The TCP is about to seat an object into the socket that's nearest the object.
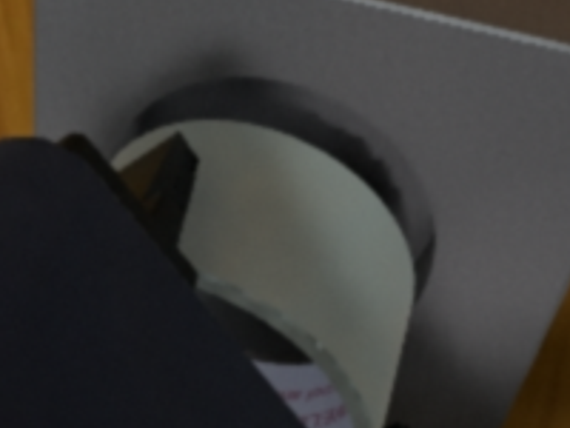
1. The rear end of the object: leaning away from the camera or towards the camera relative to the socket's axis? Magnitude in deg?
5.5 deg away

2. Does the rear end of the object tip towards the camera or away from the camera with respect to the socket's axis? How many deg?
5.5 deg away

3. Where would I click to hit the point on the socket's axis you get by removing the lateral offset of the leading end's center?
(250, 258)

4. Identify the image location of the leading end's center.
(247, 259)

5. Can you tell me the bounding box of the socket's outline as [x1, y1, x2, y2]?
[105, 77, 434, 357]

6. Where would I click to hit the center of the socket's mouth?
(262, 230)

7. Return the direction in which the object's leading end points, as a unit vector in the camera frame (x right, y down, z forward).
[0.32, -0.59, 0.74]

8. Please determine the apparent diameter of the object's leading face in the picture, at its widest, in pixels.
334

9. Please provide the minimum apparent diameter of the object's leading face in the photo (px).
234

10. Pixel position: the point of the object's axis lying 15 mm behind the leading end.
(228, 300)

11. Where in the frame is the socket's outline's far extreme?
(216, 340)

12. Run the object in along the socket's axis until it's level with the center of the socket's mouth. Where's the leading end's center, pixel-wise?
(259, 232)

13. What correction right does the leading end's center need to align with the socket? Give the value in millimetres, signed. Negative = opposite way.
0.7

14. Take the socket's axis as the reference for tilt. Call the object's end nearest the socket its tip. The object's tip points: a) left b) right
b

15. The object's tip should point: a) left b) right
a

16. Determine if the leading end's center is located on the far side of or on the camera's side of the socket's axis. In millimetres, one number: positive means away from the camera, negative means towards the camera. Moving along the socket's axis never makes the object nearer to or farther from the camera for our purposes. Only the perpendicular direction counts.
0.8

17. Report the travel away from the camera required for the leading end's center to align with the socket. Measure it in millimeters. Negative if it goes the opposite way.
-0.8

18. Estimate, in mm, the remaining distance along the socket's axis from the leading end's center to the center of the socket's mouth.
11.9 mm
